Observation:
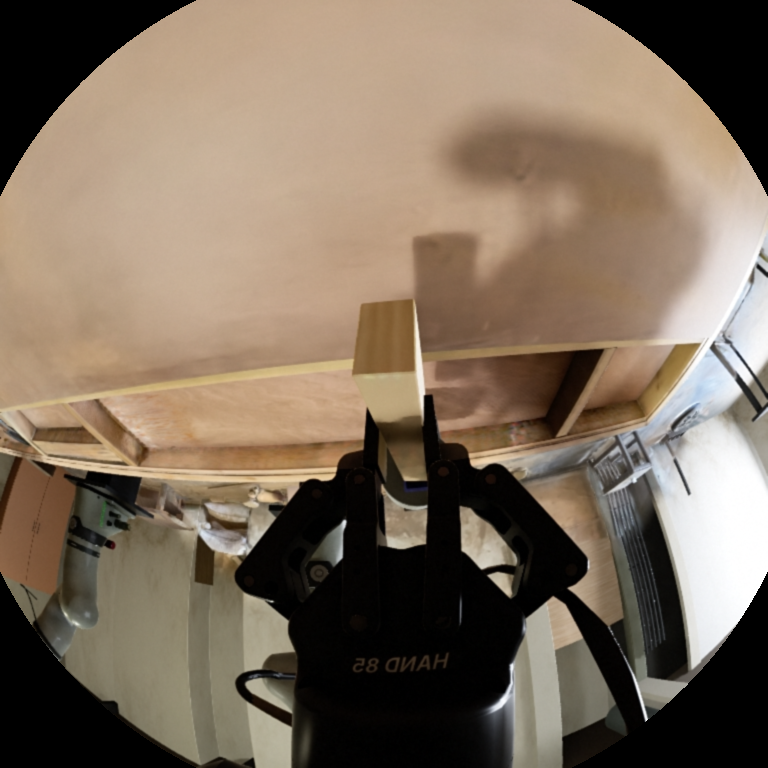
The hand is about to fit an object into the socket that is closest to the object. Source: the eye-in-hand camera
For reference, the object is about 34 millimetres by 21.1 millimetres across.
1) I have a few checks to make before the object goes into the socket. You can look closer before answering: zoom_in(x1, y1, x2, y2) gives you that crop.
zoom_in(350, 390, 470, 510)
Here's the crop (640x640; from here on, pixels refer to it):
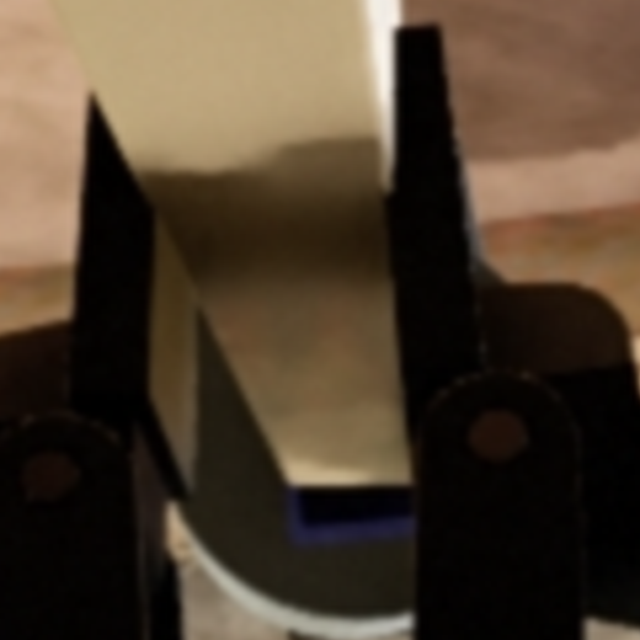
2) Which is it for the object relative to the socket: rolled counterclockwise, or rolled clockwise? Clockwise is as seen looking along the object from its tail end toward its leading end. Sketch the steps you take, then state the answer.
Across its leading end, its midline runs from (291, 381) to (424, 378)
Matched to the socket, that would run from (291, 387) to (424, 372)
So it's rolled about 5° clockwise
=> clockwise
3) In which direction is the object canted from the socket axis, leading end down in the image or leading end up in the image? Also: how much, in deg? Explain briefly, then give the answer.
Leading end at (357, 380)
50 mm back along its center line: (332, 277)
If it were straight, that would be at (376, 293)
The difference has a component of 18.6 px up in the image
At about 7.46 px/mm, that's 18.6 / 7.46 = 2.5 mm
Its tail end leans asin(2.5 / 50) = 3° that way, so its leading end points down in the image
=> down, 3°
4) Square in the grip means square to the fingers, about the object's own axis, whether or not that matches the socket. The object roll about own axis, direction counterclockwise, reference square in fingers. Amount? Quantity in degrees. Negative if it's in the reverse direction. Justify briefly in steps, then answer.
Across its leading end, its midline runs from (291, 381) to (424, 378)
Square in the fingers, that would run from (291, 385) to (424, 374)
So it's rolled about 4° clockwise
=> -4
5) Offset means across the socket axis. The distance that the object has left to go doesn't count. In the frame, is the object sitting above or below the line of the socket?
Above
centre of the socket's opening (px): (361, 415)
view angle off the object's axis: 16°
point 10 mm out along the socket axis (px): (364, 403)
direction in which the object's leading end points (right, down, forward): [0.17, 0.51, 0.85]
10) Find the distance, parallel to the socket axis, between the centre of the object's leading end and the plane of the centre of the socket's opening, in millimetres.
Can't tell exactly when looking along the axis: probably 0 to 26 mm. A side view would settle it.
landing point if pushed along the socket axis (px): (353, 401)
